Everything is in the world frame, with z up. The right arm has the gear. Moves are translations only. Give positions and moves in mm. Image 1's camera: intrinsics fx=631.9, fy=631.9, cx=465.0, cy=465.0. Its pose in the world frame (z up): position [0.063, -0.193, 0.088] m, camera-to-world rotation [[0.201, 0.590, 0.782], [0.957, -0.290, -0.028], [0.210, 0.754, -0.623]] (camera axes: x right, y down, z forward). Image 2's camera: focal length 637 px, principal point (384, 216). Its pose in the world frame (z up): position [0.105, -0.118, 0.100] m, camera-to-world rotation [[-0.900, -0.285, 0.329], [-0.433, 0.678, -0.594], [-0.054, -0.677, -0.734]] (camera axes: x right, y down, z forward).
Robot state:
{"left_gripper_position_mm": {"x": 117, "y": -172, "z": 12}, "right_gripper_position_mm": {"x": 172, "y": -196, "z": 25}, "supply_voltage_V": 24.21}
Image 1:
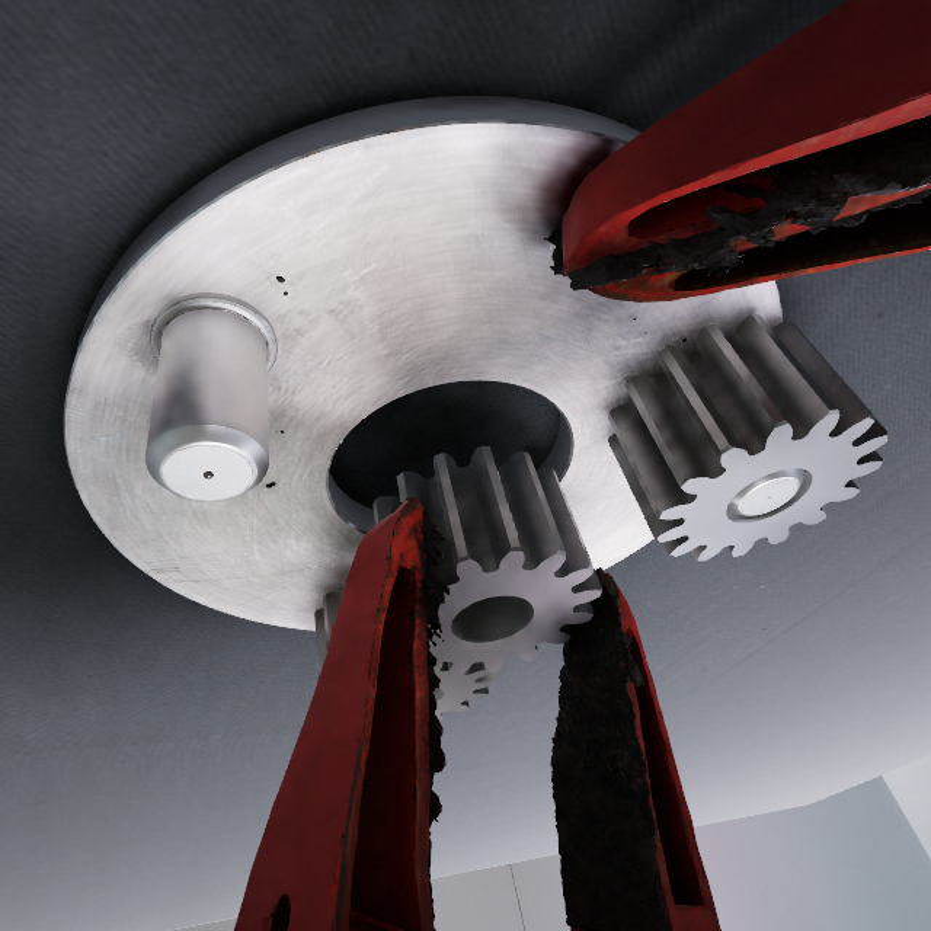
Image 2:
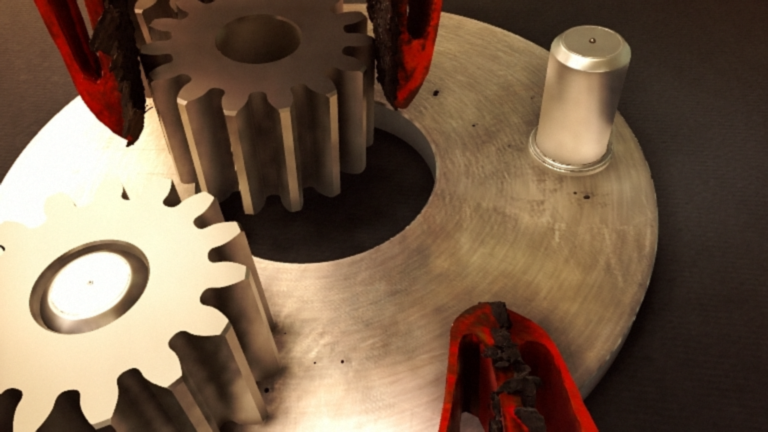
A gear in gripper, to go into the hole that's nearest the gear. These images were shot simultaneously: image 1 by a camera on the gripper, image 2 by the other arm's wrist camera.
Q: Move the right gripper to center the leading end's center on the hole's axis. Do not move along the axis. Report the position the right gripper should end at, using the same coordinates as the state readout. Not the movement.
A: {"x": 162, "y": -196, "z": 25}
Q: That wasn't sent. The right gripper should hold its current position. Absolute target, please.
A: {"x": 172, "y": -196, "z": 25}
